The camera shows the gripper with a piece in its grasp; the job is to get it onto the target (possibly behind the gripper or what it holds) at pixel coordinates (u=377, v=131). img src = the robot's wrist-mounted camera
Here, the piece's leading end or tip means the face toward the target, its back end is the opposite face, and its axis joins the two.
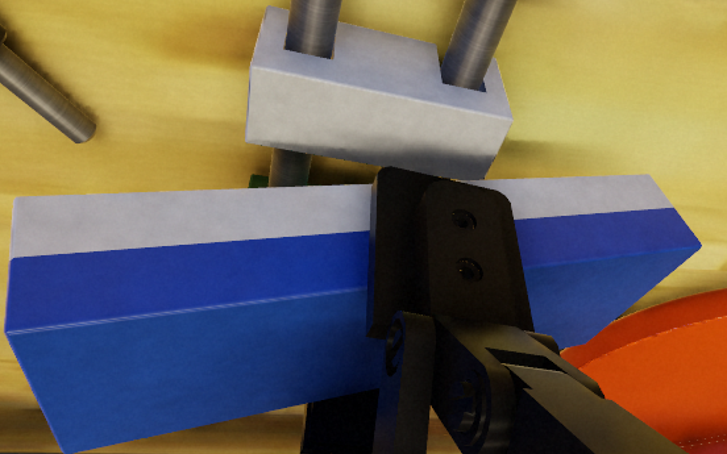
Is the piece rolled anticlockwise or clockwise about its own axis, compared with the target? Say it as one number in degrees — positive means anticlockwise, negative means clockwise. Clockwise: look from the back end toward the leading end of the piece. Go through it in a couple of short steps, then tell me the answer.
Across its leading end, its midline runs from (42, 284) to (594, 231)
Matched to the target, that would run from (47, 296) to (602, 222)
So it's rolled about 4° clockwise
So: -4
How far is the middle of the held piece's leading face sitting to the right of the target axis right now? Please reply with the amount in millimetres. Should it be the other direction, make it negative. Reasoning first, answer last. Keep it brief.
Leading end at (381, 252), target at (377, 131)
Gap along the axis ≈ 35.3 mm
Pushed straight on, it lands at (379, 168)
Its miss has a component of 1.4 px to the right
Scale that way ≈ 3.2 px/mm
Offset = 1.4 / 3.2 = 0.4 mm
So: 0.4
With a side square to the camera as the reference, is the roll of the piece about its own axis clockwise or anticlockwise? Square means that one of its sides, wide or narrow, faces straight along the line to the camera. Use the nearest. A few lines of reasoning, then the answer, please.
Across its leading end, its midline runs from (42, 284) to (594, 231)
Square to the camera, that would run from (105, 353) to (643, 156)
So it's rolled about 27° clockwise
So: clockwise
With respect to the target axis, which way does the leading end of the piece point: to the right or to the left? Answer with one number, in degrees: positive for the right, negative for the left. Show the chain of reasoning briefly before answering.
Leading end at (381, 252)
10 mm back along its center line: (392, 282)
If it were straight, that would be at (381, 280)
The difference has a component of 10.5 px to the right
At about 3.72 px/mm, that's 10.5 / 3.72 = 2.8 mm
Its back end leans asin(2.8 / 10) = 16° that way, so its leading end points to the left
So: -16
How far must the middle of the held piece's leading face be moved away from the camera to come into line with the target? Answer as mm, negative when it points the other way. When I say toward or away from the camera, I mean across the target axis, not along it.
-14.5
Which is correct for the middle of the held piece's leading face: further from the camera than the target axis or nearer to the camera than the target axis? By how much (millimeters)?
14.5 mm further
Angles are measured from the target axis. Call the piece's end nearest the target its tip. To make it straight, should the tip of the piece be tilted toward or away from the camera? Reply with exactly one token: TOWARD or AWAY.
AWAY
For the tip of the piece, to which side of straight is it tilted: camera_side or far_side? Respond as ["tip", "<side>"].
["tip", "camera_side"]
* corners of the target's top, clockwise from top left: (247, 66), (515, 116), (482, 184), (244, 147)
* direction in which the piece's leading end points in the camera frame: [-0.32, -0.79, 0.52]
